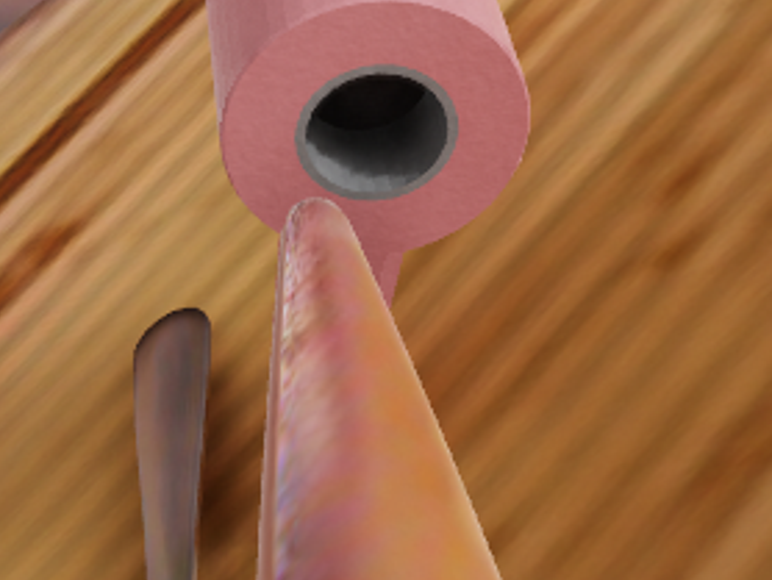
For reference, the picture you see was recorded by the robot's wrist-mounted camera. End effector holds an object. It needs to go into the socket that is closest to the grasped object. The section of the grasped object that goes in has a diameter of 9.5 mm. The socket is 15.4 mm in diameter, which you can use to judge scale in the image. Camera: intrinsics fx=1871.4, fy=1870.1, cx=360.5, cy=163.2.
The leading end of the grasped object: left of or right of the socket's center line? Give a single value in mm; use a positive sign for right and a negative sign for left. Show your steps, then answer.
Leading end at [312, 212], socket at [377, 134]
Gap along the axis ≈ 10.2 mm
Pushed straight in, it lands at [303, 155]
Its miss has a component of 76.1 px left
Scale that way ≈ 9.32 px/mm
Offset = 76.1 / 9.32 = 8.2 mm
Answer: -8.2

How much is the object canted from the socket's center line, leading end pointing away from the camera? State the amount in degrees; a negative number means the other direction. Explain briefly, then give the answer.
Leading end at [312, 212]
30 mm back along its center line: [344, 408]
If it were straight, that would be at [345, 410]
The difference has a component of 1.9 px toward the camera
At about 8.17 px/mm, that's 1.9 / 8.17 = 0.2 mm
Its rear end leans asin(0.2 / 30) = 0° that way
Answer: 0

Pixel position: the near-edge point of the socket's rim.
[366, 74]

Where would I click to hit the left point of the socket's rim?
[306, 148]

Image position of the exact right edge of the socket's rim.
[447, 120]

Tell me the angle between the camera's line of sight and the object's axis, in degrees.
37°

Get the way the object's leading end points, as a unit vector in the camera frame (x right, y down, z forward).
[-0.12, -0.57, 0.82]

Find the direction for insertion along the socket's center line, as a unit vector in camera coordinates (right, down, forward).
[-0.12, -0.57, 0.81]

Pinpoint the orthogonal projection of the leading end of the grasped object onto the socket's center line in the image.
[389, 189]
